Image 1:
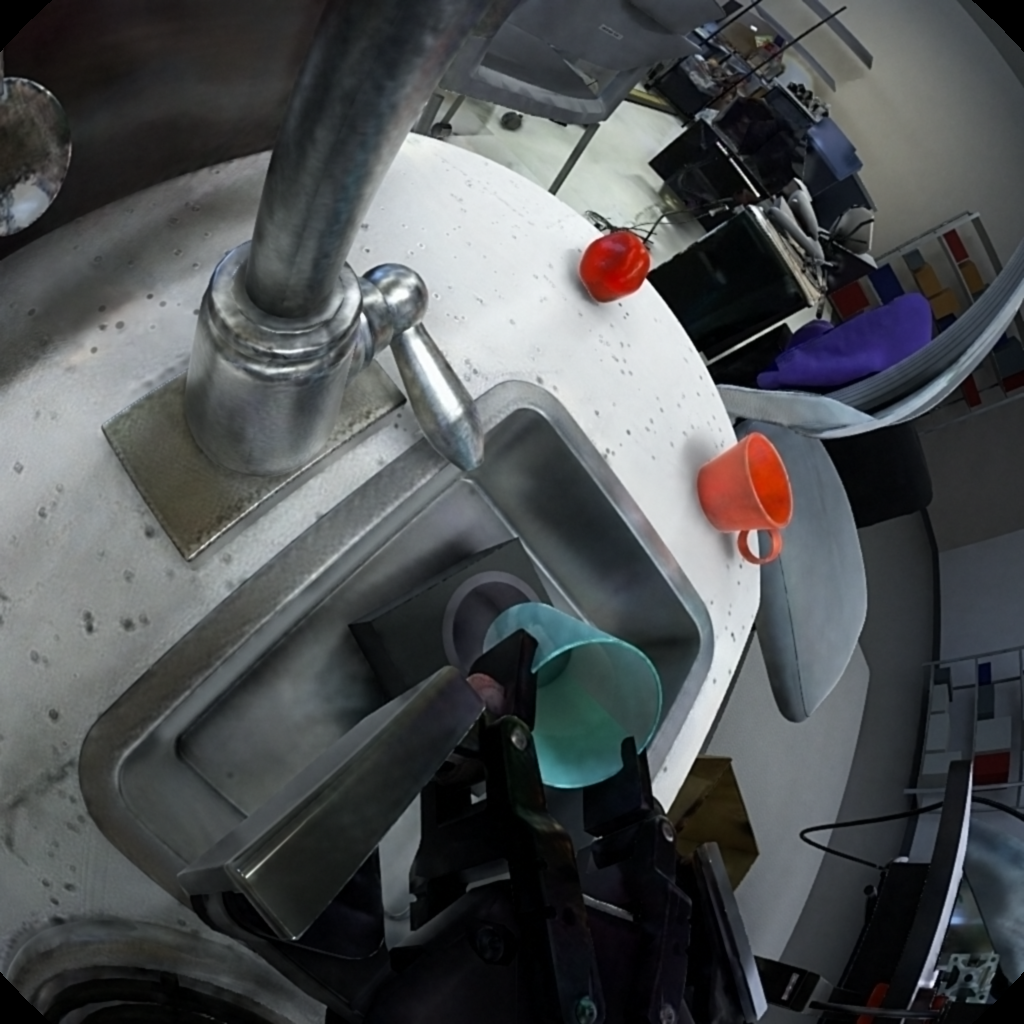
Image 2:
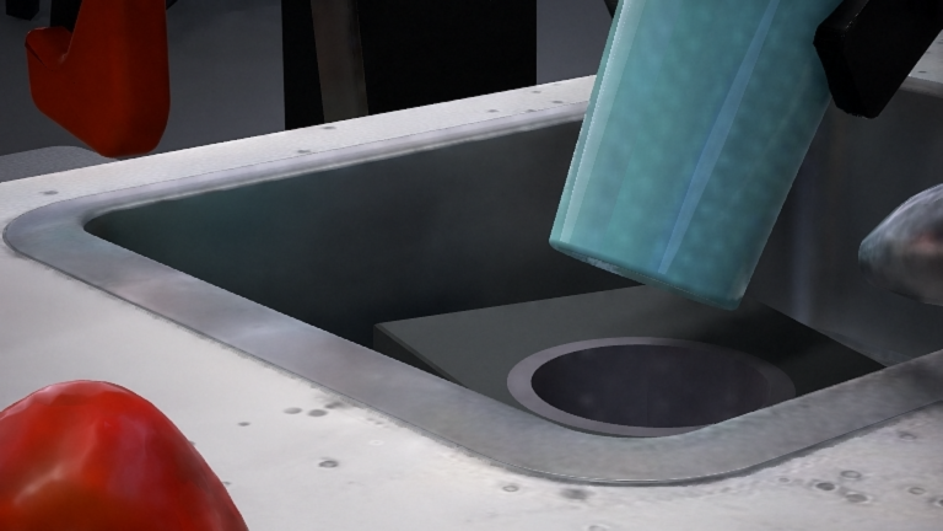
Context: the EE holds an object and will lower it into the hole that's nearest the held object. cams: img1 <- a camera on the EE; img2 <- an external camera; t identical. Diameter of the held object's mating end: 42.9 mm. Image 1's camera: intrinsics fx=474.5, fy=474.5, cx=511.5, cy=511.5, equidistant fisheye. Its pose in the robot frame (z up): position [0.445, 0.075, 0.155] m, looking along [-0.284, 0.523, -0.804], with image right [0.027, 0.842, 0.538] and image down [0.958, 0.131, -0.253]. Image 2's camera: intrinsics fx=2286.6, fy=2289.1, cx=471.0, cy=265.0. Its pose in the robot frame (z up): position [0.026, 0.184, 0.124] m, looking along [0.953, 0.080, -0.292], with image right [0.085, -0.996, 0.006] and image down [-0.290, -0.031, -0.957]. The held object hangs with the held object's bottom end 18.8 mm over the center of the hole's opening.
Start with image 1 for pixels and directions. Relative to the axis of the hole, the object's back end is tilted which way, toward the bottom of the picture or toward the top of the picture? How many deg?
18.2° down
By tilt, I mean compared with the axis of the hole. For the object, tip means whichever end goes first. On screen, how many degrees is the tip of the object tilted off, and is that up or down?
18.2°, up
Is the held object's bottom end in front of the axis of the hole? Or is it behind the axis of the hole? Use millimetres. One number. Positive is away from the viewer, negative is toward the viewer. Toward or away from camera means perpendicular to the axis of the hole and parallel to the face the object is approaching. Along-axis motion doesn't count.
+2
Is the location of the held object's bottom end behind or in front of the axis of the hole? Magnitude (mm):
2 mm behind
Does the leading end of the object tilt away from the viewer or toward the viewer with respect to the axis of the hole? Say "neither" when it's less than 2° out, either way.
away
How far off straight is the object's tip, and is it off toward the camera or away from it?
19.3°, away from the camera
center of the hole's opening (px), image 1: (499, 633)
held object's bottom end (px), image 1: (528, 647)
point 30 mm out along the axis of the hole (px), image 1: (539, 630)
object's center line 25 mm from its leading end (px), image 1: (547, 668)
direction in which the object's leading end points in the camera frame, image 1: [-0.24, -0.04, 0.97]
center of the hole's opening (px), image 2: (650, 384)
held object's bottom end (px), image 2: (641, 279)
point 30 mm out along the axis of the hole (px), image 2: (655, 232)
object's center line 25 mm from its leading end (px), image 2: (684, 155)
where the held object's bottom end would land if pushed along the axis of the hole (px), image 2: (638, 372)
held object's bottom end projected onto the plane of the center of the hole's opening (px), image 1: (504, 648)
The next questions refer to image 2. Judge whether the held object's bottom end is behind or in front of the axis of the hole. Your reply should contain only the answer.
behind
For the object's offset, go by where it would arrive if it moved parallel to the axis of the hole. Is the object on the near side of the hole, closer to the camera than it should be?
No
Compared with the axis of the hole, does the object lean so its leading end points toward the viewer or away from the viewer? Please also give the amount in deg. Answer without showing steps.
19.8° toward
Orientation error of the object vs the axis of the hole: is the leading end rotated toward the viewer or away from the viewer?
toward
